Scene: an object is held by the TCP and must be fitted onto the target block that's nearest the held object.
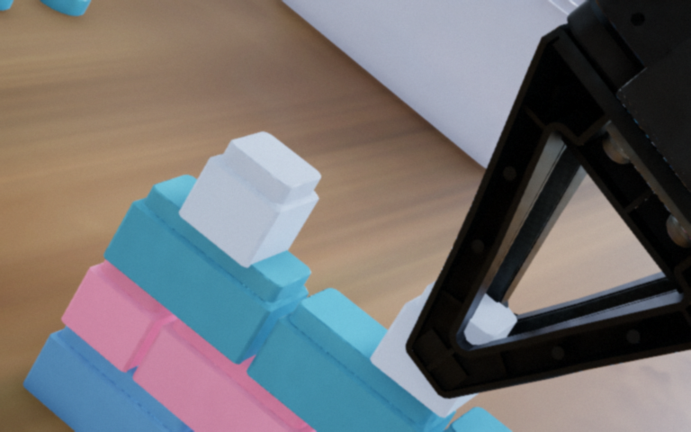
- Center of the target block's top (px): [380, 345]
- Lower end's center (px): [423, 377]
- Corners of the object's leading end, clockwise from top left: [367, 360], [406, 337], [478, 394], [442, 420]
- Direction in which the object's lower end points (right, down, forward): [-0.48, 0.78, 0.40]
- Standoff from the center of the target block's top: 0.18 cm
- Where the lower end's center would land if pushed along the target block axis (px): [419, 383]
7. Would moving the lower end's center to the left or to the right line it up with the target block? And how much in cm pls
1.13 cm left
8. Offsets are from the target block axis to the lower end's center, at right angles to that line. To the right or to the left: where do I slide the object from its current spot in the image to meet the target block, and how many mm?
To the left, 11.3 mm
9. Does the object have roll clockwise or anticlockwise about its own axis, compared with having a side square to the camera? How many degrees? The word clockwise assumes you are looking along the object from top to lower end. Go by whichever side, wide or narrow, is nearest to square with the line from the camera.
10.6 degrees clockwise
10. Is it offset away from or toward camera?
Toward
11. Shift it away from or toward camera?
Away
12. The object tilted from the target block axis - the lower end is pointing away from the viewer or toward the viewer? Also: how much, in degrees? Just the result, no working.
0.5 degrees away
